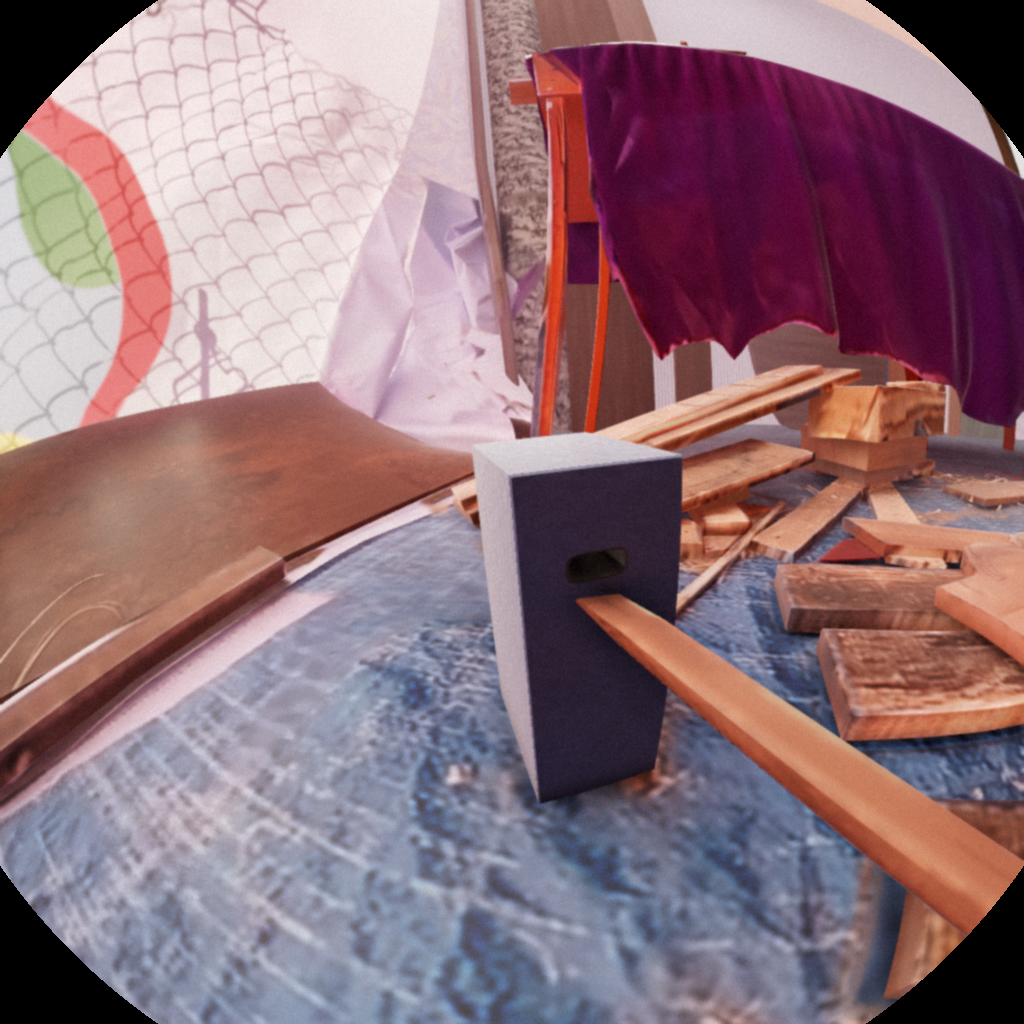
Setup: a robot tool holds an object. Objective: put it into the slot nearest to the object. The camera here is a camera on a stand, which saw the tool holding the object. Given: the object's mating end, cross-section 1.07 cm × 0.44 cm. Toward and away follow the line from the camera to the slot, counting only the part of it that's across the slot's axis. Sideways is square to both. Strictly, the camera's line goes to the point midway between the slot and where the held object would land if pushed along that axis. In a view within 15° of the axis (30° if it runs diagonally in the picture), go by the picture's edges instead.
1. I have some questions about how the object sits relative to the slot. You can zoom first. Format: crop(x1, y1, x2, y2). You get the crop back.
crop(490, 540, 750, 800)
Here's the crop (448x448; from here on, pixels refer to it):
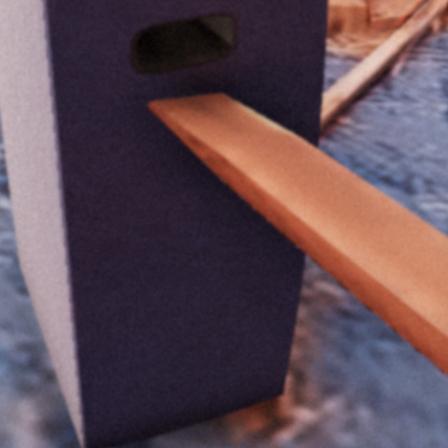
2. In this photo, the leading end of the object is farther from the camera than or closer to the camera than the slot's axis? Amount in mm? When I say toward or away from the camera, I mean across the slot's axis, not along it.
farther, 4.2 mm
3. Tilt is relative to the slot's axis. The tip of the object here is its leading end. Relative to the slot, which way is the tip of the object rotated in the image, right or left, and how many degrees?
Left, 6 degrees
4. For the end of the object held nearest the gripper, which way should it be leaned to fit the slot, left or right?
left
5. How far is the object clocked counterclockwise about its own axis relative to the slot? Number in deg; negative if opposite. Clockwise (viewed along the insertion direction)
-12
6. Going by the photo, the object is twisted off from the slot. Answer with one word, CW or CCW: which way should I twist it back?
CCW
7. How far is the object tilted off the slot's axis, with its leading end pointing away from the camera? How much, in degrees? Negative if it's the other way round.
-8
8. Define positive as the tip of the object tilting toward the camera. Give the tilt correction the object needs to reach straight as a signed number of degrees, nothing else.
-8
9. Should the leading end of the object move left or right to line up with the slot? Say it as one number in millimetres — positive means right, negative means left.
4.3
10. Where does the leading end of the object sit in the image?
(186, 99)
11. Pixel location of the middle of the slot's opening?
(185, 43)
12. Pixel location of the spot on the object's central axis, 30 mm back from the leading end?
(374, 249)
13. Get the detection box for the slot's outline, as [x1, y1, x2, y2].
[136, 16, 232, 70]
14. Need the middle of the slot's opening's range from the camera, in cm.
8.3 cm
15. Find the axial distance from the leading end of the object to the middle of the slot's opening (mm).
2.0 mm
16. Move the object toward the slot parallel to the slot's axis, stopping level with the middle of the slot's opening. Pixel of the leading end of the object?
(180, 92)
